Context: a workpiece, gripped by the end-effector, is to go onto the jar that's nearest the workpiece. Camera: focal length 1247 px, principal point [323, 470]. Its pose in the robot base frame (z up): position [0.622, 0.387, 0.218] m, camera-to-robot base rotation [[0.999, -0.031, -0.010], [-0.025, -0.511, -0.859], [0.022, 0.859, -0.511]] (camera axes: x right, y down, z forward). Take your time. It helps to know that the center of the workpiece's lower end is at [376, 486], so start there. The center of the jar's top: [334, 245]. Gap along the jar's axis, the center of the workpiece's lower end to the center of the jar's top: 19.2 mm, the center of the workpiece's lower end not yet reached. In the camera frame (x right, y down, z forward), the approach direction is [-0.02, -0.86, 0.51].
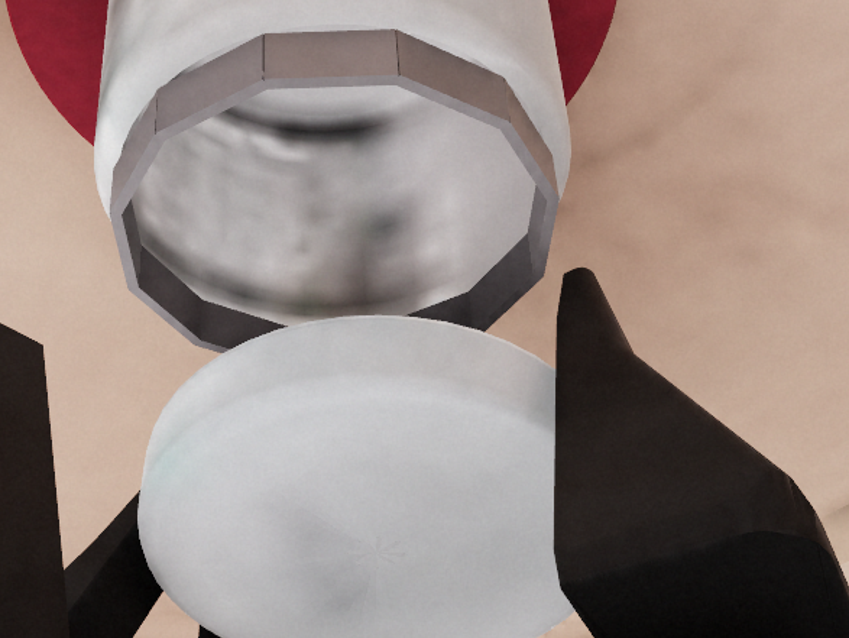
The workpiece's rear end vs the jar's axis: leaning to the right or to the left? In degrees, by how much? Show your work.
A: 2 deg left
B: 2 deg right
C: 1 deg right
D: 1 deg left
Leading end at [376, 486]
10 mm back along its center line: [375, 547]
If it were straight, that would be at [379, 554]
The difference has a component of 3.5 px to the left
At about 7.87 px/mm, that's 3.5 / 7.87 = 0.4 mm
Its rear end leans asin(0.4 / 10) = 2° that way, so its leading end points to the right
Answer: A
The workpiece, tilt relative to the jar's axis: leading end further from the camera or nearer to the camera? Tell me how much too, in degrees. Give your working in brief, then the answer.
If it were straight, the workpiece would be seen about 60° from end-on
It's seen about 50° from end-on
Its rear end leans 60 - 50 = 10° nearer to the camera, so its leading end points further from the camera
Answer: 10 deg further
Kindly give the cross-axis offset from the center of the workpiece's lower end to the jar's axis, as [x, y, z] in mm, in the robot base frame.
[-4.5, 26.0, 0.0]
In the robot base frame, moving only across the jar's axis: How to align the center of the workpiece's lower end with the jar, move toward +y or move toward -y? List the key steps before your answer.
Move to the right ≈ -4.0 mm, along [1.00, 0.02, 0.00]
Move further from the camera ≈ -26.1 mm, along [0.02, -1.00, 0.00]
y: -4.0 × 0.02 + -26.1 × -1.0 = 26.0 mm
Answer: +y
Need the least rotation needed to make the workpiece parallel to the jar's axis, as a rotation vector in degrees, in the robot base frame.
[10, 3, 0]
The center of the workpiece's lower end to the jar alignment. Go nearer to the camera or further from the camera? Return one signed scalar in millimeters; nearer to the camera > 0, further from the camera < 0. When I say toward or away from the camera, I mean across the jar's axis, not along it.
26.1
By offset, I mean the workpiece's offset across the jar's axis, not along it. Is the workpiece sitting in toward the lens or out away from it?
out
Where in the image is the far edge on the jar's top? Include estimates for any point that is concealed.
[342, 373]
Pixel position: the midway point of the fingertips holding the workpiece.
[396, 381]
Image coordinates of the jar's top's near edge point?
[324, 69]
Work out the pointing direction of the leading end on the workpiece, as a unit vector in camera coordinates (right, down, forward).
[0.03, -0.76, 0.65]
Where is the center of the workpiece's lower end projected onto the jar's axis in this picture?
[339, 374]
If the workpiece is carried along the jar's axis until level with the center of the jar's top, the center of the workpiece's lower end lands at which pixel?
[370, 367]
